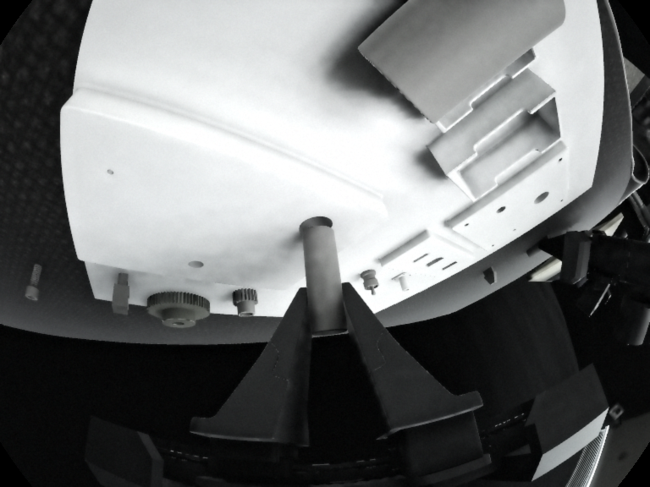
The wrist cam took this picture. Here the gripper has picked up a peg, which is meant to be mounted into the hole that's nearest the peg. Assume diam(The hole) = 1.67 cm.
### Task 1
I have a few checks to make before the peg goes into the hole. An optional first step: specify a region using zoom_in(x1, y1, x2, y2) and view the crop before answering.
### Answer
zoom_in(230, 150, 410, 330)
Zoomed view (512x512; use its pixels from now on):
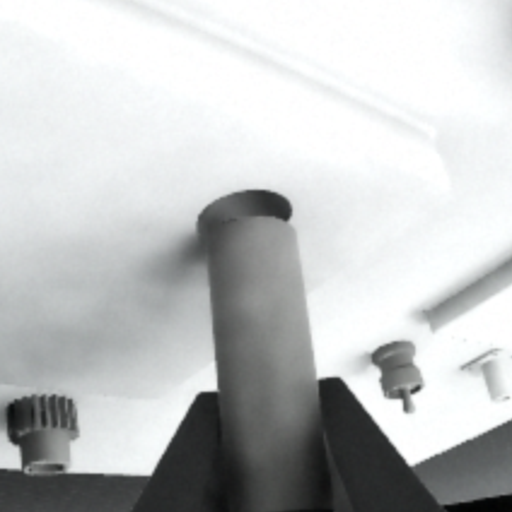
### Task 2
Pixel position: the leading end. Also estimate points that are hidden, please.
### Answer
(251, 237)
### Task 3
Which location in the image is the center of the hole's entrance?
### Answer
(244, 219)
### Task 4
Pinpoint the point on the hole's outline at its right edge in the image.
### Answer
(291, 208)
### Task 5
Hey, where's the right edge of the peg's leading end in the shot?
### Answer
(296, 231)
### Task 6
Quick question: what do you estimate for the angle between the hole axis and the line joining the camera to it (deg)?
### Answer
57
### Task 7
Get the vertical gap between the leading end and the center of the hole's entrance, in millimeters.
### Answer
2.9
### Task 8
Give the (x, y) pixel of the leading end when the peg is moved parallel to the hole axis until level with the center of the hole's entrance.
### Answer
(248, 223)
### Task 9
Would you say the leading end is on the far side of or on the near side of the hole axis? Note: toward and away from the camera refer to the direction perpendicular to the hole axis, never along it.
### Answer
Far side
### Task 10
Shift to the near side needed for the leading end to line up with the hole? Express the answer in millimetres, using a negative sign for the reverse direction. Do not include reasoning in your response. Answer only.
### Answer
1.7
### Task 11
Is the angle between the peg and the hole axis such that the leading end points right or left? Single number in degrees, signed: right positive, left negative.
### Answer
6
